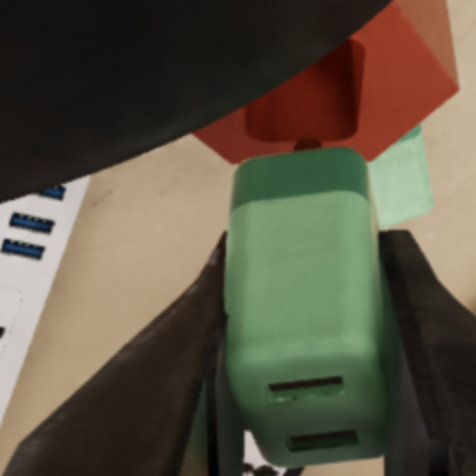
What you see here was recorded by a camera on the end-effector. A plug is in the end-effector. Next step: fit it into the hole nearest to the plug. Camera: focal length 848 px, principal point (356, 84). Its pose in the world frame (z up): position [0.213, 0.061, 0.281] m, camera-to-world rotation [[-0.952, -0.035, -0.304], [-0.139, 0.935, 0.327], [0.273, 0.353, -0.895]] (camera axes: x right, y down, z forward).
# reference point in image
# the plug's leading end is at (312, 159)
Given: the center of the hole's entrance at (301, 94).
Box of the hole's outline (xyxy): [236, 36, 367, 142]
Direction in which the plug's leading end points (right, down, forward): [-0.04, -0.65, 0.76]
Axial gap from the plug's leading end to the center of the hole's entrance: 15 mm
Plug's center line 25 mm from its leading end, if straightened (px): (315, 261)
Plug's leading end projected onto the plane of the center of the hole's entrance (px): (311, 102)
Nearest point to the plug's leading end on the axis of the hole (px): (302, 150)

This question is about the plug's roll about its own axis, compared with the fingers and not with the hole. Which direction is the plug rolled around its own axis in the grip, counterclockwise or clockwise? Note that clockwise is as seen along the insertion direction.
Counterclockwise

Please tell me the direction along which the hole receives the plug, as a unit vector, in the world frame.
[-0.10, -0.56, -0.82]

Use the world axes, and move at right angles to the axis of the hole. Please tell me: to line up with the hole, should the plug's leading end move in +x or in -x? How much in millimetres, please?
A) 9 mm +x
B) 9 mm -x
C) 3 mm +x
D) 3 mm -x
C

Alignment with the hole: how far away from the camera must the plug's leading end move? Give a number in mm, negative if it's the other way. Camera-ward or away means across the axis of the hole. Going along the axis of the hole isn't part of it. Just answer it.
-4

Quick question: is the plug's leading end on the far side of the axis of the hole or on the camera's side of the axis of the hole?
Far side

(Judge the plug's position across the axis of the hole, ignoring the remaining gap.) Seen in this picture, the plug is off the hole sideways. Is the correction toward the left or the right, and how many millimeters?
Toward the left, 2 mm

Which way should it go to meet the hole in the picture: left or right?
Left

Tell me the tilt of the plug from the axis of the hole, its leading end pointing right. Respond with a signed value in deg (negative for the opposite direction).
0.8

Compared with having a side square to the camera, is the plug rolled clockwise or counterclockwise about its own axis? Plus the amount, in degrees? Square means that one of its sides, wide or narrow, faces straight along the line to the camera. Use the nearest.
9.7 degrees counterclockwise

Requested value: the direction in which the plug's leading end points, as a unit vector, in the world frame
[-0.17, -0.35, -0.92]

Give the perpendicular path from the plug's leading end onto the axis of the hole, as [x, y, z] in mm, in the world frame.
[3.0, -2.7, 1.5]

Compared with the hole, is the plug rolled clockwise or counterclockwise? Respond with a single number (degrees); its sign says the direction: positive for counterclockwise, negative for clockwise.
10.5

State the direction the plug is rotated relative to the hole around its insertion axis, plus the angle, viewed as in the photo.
counterclockwise, 10.5°

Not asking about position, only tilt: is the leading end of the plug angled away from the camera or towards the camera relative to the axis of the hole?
Away

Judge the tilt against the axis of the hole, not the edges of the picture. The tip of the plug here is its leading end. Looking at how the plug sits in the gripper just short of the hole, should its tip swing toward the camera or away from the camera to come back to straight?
Its tip should swing 13.7° toward the camera.
